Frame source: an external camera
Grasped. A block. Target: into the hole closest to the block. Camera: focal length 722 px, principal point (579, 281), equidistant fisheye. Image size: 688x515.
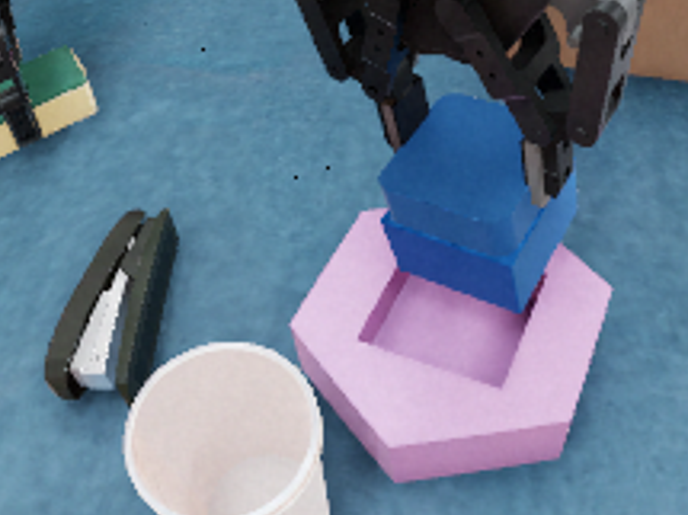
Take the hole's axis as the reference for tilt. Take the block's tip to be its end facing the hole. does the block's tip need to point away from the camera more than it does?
no
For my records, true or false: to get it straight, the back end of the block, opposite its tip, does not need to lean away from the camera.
False
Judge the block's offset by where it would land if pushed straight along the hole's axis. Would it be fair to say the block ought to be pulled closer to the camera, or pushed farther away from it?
pulled
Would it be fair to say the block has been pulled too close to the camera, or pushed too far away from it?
pushed
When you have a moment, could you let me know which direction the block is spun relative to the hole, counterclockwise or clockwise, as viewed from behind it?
Clockwise
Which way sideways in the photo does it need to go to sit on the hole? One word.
left
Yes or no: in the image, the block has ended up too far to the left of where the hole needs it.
No
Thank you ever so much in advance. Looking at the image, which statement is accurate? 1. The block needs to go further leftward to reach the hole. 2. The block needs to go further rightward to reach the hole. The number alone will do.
1
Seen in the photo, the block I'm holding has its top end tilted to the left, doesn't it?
Yes
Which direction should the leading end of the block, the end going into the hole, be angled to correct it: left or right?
left
